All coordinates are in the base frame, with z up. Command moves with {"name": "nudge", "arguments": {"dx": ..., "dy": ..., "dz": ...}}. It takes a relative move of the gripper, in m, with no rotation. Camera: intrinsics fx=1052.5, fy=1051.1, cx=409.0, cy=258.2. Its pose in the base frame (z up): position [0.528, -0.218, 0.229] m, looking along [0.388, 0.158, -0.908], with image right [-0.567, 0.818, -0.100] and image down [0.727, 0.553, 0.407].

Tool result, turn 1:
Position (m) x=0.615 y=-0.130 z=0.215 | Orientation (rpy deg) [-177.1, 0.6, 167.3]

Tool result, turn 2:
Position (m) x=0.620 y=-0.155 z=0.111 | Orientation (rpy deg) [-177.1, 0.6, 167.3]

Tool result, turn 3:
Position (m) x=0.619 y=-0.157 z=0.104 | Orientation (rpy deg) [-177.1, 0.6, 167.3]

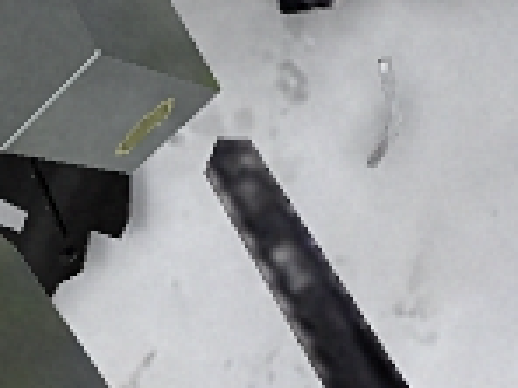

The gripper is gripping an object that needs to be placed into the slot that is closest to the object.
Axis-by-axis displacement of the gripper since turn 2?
x=-0.001 y=-0.002 z=-0.007

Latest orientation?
[-177.1, 0.6, 167.3]

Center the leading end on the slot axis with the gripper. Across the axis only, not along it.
{"name": "nudge", "arguments": {"dx": 0.007, "dy": -0.005, "dz": 0.005}}
